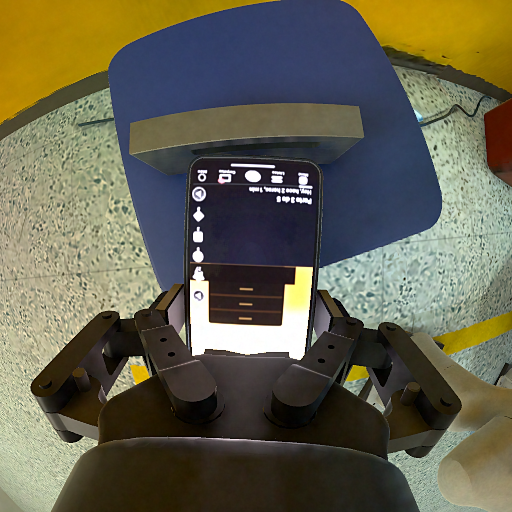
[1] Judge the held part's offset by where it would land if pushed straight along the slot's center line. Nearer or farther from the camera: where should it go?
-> farther

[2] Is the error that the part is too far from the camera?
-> No

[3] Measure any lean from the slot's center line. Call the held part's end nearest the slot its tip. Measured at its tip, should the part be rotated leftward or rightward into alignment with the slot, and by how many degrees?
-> Leftward, 7°
